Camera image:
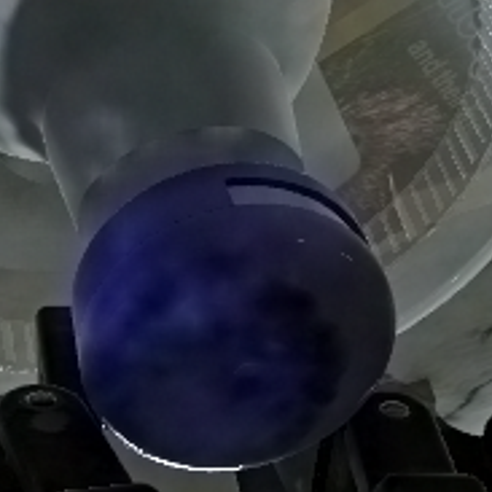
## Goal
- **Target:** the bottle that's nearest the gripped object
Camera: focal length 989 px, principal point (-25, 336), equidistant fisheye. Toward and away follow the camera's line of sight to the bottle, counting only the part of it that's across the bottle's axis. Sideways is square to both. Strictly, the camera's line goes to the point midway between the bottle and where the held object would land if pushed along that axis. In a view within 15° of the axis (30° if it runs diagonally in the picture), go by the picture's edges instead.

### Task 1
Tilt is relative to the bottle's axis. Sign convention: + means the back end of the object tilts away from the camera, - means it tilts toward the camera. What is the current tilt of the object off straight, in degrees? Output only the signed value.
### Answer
-19
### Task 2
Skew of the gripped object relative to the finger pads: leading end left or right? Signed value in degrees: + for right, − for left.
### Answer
0
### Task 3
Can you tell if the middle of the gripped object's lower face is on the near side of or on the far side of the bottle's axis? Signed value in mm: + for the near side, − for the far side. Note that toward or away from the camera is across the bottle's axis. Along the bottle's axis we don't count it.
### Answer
-9.0
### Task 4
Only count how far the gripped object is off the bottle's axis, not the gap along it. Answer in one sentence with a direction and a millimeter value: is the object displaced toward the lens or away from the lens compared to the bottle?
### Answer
It is displaced 9.0 mm away from the lens.
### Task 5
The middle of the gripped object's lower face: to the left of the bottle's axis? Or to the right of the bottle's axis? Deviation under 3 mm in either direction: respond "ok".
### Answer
ok
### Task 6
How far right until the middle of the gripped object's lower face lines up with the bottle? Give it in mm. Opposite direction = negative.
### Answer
-0.6
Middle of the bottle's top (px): (193, 207)
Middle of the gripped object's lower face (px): (222, 292)
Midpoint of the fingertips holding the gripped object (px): (164, 353)
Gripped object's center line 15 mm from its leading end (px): (247, 370)
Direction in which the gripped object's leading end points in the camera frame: [-0.01, -0.65, 0.76]
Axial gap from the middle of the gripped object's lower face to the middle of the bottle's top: 8.0 mm
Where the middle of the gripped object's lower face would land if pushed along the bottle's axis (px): (208, 243)
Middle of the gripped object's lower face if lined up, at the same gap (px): (208, 258)
